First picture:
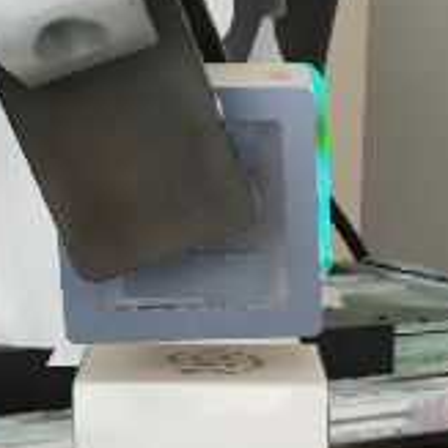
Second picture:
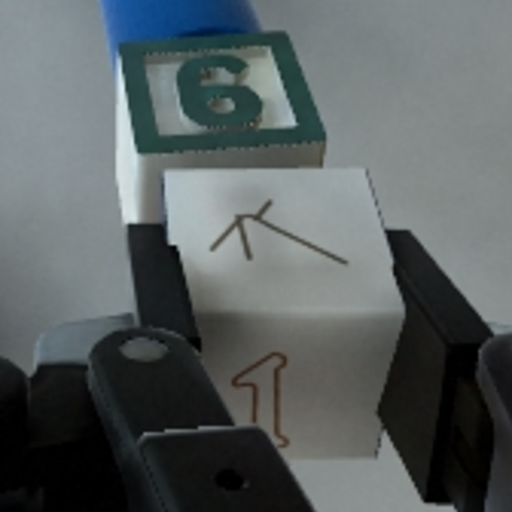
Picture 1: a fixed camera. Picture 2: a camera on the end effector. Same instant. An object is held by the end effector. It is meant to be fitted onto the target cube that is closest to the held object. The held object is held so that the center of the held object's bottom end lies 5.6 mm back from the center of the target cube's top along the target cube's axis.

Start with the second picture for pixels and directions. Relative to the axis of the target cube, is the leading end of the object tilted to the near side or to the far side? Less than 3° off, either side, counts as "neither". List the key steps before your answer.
Leading end at [254, 241]
30 mm back along its center line: [284, 390]
If it were straight, that would be at [298, 398]
The difference has a component of 9.9 px to the near side
At about 4.43 px/mm, that's 9.9 / 4.43 = 2.2 mm
Its rear end leans asin(2.2 / 30) = 4° that way, so its leading end points to the far side
So: far side
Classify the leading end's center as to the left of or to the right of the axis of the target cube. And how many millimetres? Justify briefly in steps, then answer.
Leading end at [254, 241], target cube at [227, 220]
Gap along the axis ≈ 5.6 mm
Pushed straight on, it lands at [247, 216]
Its miss has a component of 20.7 px right
Scale that way ≈ 6.3 px/mm
Offset = 20.7 / 6.3 = 3.3 mm
So: 3.3 mm right
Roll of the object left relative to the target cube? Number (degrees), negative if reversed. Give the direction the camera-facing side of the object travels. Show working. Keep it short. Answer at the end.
Across its leading end, its midline runs from [157, 242] to [351, 239]
Matched to the target cube, that would run from [157, 243] to [352, 238]
So it's rolled about 1° right
So: -1
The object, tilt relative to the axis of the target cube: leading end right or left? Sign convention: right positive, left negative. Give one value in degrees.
3
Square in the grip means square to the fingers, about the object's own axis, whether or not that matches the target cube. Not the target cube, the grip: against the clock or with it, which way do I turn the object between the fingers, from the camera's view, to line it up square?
with
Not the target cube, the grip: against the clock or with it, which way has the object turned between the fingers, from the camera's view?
against
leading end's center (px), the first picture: [199, 312]
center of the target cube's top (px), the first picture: [203, 360]
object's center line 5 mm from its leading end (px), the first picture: [197, 274]
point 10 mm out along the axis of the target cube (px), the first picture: [204, 282]
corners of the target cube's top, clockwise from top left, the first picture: [87, 338], [318, 343], [331, 385], [69, 380]
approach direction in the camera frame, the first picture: [-0.06, 0.97, 0.22]
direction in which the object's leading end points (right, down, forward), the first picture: [-0.02, 0.96, 0.29]
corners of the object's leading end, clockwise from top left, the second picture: [160, 166], [365, 163], [339, 308], [154, 311]
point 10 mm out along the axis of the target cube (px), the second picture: [238, 265]
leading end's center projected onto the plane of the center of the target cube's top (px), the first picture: [199, 355]
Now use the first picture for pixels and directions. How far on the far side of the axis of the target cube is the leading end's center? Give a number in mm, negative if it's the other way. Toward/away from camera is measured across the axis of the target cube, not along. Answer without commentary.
3.2
